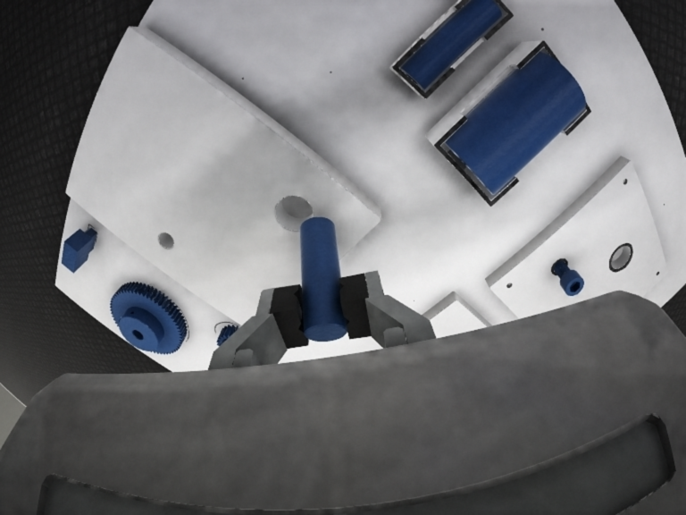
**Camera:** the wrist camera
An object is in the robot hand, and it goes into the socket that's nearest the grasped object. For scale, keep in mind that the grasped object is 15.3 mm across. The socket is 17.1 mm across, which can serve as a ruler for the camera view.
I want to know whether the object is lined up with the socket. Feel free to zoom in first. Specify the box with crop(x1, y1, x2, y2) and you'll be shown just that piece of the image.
crop(180, 160, 410, 390)
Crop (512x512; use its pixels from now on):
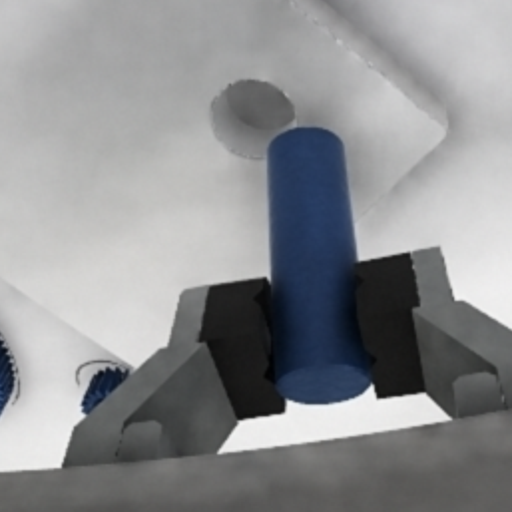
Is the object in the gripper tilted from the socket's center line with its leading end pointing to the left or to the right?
left
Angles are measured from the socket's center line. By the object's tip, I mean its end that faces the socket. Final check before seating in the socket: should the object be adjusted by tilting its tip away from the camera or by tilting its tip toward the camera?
It should be adjusted by tilting its tip 18° away from the camera.
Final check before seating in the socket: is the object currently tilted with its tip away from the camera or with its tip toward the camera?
It is tilted with its tip 18° toward the camera.
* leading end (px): x=305, y=152
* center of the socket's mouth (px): x=253, y=120
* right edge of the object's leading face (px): x=343, y=156
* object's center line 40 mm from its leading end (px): x=320, y=337
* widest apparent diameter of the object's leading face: 79 px
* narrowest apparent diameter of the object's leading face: 52 px
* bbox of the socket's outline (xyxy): [210, 80, 296, 159]
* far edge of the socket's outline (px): x=241, y=157
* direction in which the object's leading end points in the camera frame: [-0.10, -0.81, 0.58]
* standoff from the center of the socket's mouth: 6.9 mm
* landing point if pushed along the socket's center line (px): x=309, y=136
